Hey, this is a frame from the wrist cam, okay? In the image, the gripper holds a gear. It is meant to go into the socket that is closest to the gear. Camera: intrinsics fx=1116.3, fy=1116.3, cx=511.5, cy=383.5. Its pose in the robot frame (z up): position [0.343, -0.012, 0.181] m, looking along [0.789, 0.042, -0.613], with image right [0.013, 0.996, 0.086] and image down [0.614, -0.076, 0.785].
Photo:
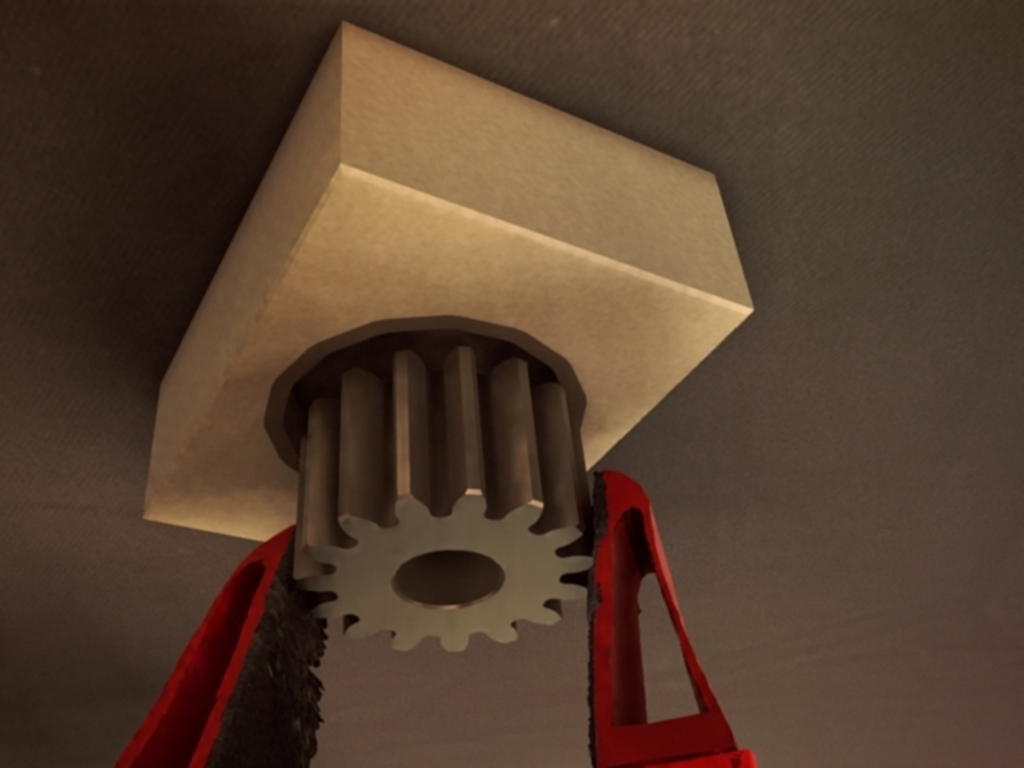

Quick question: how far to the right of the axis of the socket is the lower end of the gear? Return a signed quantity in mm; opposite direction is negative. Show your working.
Leading end at [441, 438], socket at [427, 421]
Gap along the axis ≈ 3.4 mm
Pushed straight in, it lands at [440, 420]
Its miss has a component of 13.1 px right
Scale that way ≈ 6.43 px/mm
Offset = 13.1 / 6.43 = 2.0 mm
Answer: 2.0
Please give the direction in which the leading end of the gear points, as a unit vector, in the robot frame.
[0.05, 0.01, -1.00]
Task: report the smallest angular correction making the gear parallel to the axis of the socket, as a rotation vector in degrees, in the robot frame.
[0, 3, 0]
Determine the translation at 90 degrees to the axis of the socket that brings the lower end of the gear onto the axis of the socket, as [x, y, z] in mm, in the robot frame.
[0.0, -2.0, 0.0]
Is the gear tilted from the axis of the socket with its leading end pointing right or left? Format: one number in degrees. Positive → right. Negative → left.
0
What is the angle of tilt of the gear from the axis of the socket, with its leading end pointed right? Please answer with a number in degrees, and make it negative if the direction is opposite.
0
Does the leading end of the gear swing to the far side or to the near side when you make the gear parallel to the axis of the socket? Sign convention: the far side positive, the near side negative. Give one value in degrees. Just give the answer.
-3
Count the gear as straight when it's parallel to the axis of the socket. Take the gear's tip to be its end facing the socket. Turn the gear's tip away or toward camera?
toward
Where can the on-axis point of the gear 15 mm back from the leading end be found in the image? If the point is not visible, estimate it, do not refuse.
[445, 519]
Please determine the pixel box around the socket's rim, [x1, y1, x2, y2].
[283, 329, 566, 497]
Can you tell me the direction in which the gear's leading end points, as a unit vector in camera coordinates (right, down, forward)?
[-0.08, -0.75, 0.65]
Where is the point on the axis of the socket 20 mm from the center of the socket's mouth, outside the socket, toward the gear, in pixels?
[432, 533]
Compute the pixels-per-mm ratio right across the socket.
6.4
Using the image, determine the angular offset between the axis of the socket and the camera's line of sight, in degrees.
54
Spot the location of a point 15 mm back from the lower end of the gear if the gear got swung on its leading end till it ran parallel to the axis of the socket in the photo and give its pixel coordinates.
[446, 522]
